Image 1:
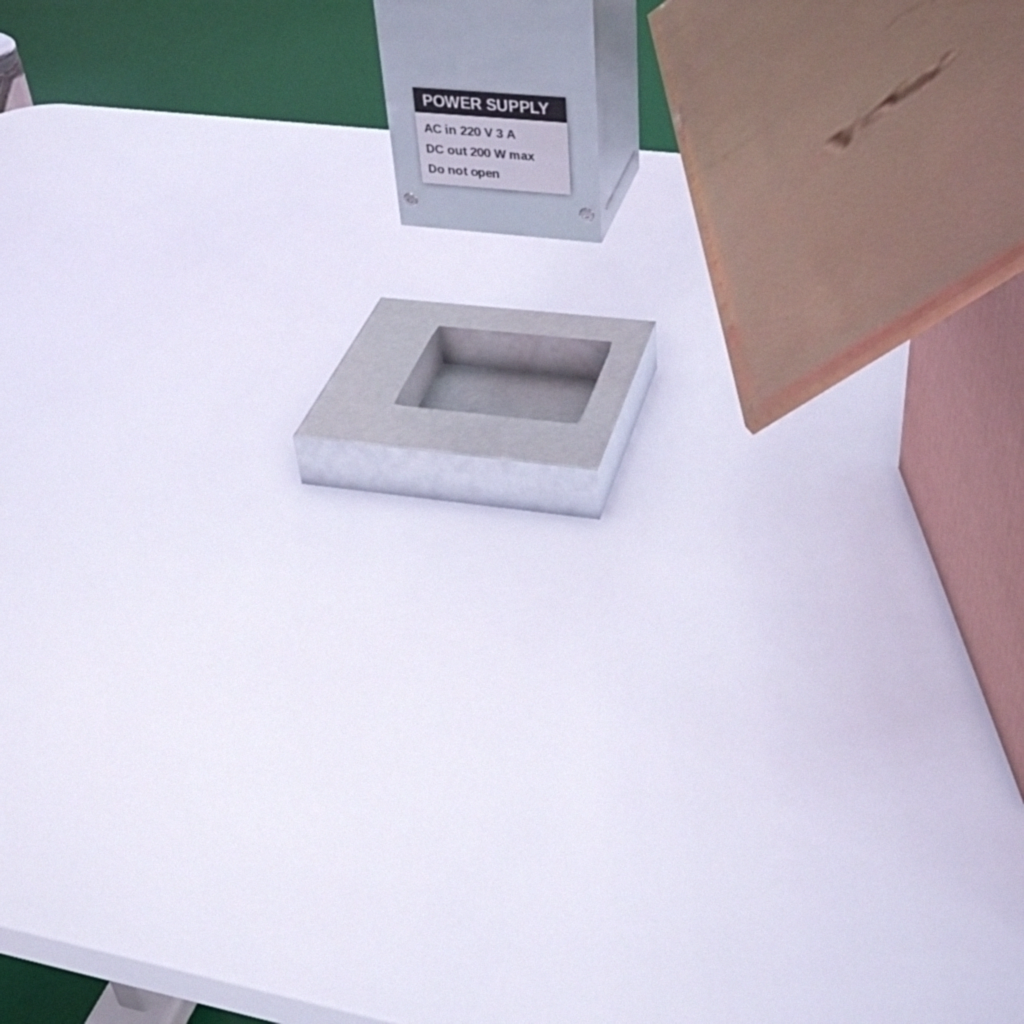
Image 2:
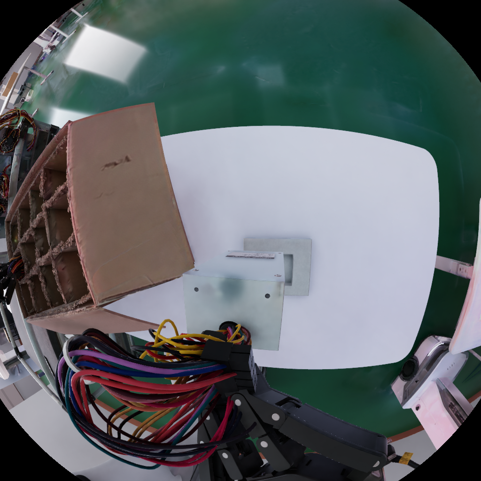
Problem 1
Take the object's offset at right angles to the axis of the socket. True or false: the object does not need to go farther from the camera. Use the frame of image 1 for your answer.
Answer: False

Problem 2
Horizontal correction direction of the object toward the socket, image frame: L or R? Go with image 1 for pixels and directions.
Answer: L
